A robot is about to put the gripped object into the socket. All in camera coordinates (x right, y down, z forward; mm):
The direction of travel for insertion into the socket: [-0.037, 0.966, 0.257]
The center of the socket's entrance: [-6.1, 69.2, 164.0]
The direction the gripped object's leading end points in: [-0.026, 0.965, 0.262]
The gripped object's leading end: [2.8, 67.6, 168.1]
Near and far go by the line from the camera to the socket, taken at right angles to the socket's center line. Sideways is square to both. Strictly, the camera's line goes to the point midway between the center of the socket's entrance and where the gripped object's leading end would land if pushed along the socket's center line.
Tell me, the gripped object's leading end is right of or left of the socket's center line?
Right

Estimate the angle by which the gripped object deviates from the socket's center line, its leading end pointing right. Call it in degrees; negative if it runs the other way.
1

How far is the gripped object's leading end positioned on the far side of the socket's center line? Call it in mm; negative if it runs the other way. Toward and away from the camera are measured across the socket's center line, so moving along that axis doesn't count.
4.5
